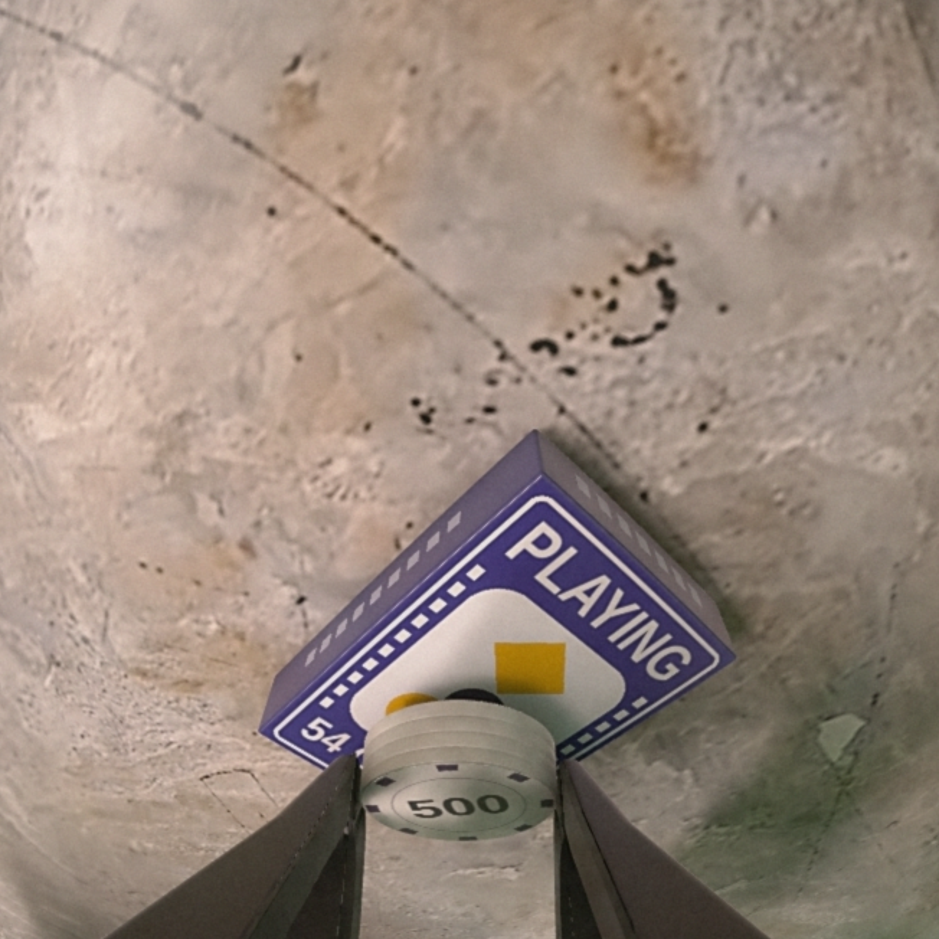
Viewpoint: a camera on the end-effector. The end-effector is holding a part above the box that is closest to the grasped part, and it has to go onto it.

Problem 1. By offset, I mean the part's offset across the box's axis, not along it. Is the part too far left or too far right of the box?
left
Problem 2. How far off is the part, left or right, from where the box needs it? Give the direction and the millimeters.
5.3 mm left
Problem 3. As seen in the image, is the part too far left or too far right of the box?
Too far left
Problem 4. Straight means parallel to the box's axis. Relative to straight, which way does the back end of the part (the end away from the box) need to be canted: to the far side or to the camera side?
Camera side
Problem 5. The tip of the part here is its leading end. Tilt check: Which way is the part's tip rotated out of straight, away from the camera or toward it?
The tip is rotated 13° toward the camera.
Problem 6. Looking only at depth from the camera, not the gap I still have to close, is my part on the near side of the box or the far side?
It's on the far side.
